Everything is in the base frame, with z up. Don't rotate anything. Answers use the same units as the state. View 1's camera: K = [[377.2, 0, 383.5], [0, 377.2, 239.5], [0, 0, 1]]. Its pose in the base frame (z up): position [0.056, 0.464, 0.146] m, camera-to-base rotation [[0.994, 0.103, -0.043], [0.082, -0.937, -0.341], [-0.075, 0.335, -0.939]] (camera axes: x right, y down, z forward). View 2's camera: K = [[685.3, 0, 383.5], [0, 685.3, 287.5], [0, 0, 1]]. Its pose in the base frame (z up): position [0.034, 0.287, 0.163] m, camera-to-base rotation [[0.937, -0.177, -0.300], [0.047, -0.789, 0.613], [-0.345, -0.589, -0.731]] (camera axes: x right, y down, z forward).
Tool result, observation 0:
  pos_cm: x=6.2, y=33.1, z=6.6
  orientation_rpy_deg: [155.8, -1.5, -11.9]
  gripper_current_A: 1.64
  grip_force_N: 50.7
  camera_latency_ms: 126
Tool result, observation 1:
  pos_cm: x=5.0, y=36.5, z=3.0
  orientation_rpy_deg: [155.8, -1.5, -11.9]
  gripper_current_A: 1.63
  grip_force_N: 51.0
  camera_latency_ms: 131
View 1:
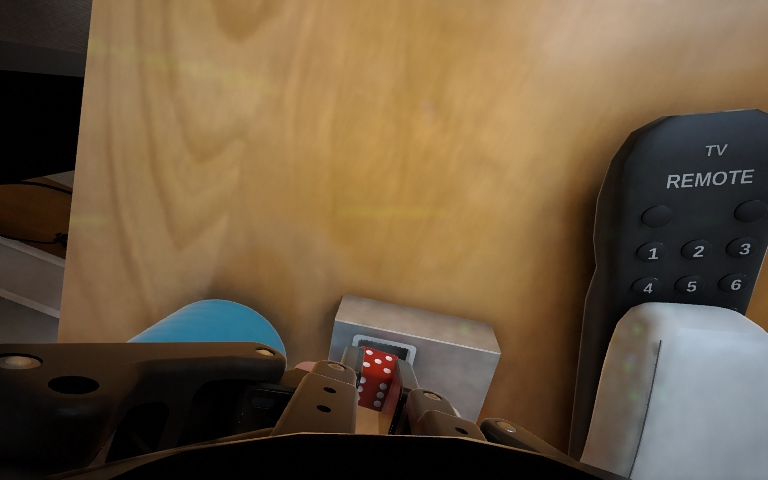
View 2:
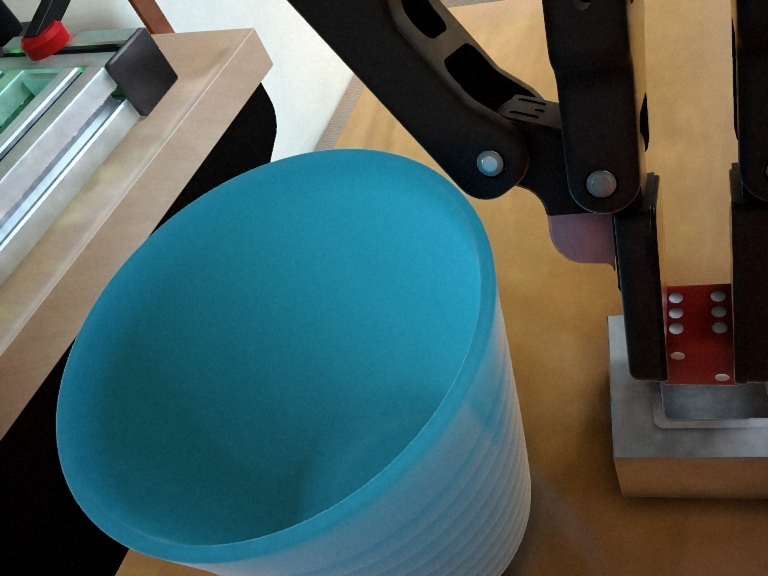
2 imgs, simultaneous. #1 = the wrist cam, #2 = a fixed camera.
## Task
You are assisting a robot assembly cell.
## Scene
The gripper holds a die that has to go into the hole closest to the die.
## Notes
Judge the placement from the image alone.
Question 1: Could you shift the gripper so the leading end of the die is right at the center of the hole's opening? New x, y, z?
x=5.2, y=36.3, z=2.7
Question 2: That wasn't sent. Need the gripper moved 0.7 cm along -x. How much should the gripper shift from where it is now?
x=-0.7, y=0.0, z=0.0
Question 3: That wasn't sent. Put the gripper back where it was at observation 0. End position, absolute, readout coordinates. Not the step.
x=6.2, y=33.1, z=6.6
